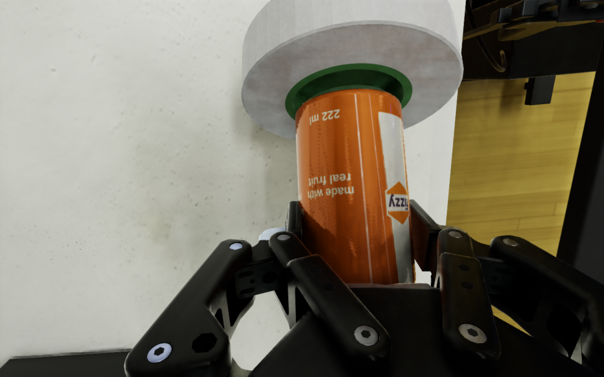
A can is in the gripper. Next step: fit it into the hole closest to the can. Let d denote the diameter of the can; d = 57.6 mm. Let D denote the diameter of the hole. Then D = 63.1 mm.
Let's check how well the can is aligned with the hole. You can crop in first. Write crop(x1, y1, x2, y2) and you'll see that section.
crop(170, 20, 520, 370)
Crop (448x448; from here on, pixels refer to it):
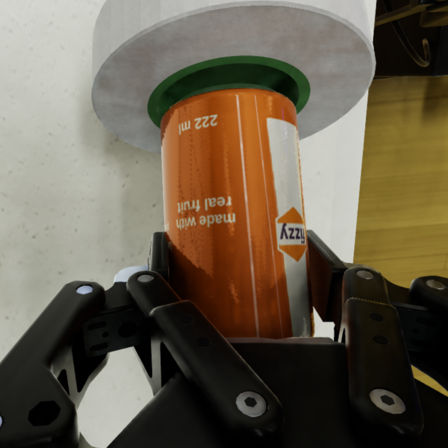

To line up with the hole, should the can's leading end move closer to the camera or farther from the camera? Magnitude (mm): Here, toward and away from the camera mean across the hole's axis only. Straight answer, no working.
farther, 6.4 mm

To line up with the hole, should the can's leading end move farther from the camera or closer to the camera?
farther

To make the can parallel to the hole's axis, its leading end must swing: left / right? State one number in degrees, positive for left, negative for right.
1

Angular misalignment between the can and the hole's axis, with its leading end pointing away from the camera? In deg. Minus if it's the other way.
-8
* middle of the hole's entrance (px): (226, 107)
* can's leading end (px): (225, 107)
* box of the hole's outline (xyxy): [157, 63, 299, 138]
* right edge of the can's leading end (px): (282, 101)
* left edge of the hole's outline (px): (158, 115)
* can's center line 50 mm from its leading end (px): (232, 221)
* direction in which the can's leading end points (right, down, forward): [-0.04, -0.99, 0.11]
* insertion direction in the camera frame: [-0.03, -0.97, 0.24]
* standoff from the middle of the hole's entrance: 3.5 mm
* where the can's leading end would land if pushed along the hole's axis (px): (225, 100)
